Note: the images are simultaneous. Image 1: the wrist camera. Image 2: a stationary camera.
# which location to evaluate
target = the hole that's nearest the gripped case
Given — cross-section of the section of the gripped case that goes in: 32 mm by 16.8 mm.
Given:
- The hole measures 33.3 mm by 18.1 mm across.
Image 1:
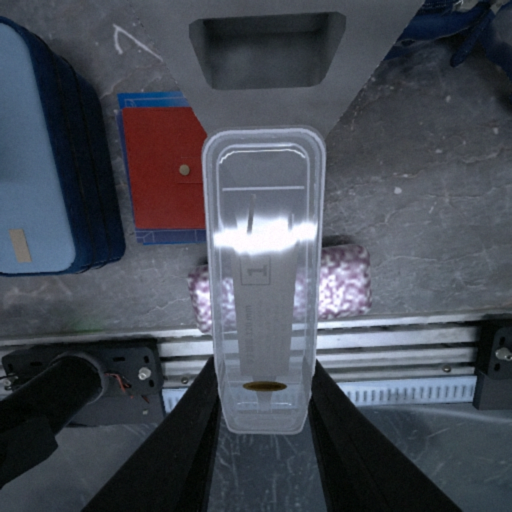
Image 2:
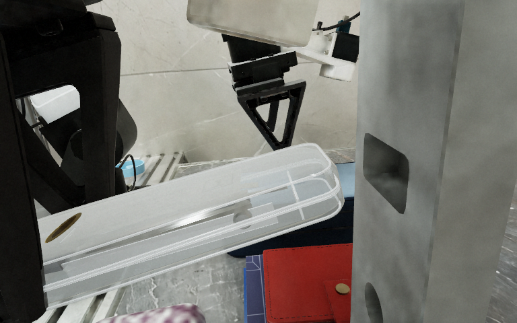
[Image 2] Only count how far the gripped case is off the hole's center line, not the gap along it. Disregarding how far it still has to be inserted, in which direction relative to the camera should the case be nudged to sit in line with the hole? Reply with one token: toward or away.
toward
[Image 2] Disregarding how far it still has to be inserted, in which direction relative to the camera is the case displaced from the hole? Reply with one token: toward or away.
away
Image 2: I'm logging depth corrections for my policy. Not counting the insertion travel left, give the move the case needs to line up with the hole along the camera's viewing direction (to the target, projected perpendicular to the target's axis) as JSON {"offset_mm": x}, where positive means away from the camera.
{"offset_mm": -0.6}
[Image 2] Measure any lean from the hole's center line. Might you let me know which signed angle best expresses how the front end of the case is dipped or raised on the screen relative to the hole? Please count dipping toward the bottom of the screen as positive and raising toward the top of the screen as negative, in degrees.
-12°
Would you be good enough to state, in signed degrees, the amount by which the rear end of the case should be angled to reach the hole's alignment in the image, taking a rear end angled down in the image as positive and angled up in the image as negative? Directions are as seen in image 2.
-12°
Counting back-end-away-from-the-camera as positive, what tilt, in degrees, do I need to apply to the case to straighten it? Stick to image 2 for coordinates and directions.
-5 degrees
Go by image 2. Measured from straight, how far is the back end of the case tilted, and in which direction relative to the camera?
5°, away from the camera
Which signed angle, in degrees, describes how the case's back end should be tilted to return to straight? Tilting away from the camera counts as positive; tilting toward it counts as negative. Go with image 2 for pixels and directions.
-5°
